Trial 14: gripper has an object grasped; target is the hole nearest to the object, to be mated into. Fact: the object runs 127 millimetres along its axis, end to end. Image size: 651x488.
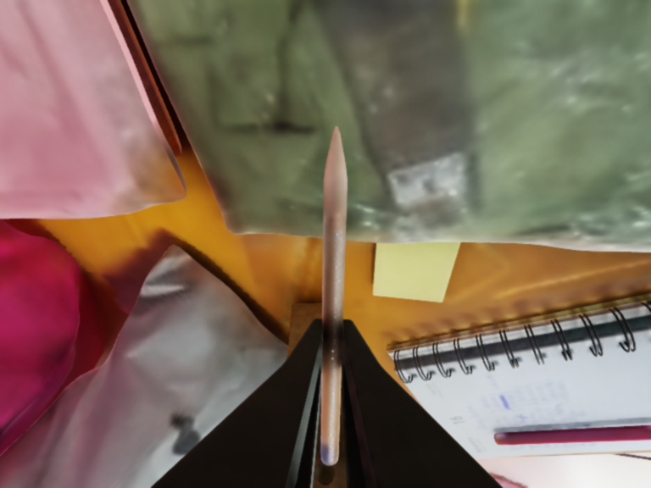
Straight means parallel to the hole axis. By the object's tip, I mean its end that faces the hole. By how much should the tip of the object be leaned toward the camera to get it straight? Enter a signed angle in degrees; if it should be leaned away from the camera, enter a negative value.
-22°
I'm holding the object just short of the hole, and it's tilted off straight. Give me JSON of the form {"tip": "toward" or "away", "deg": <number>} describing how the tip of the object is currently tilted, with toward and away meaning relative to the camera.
{"tip": "toward", "deg": 22}
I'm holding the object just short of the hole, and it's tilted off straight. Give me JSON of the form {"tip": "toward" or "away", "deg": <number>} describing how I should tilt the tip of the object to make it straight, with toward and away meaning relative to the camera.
{"tip": "away", "deg": 22}
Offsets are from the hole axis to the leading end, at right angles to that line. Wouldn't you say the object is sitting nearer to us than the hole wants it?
No
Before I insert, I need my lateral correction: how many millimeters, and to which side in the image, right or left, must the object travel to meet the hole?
1.8 mm, left
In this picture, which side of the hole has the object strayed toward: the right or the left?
It has strayed toward the right.
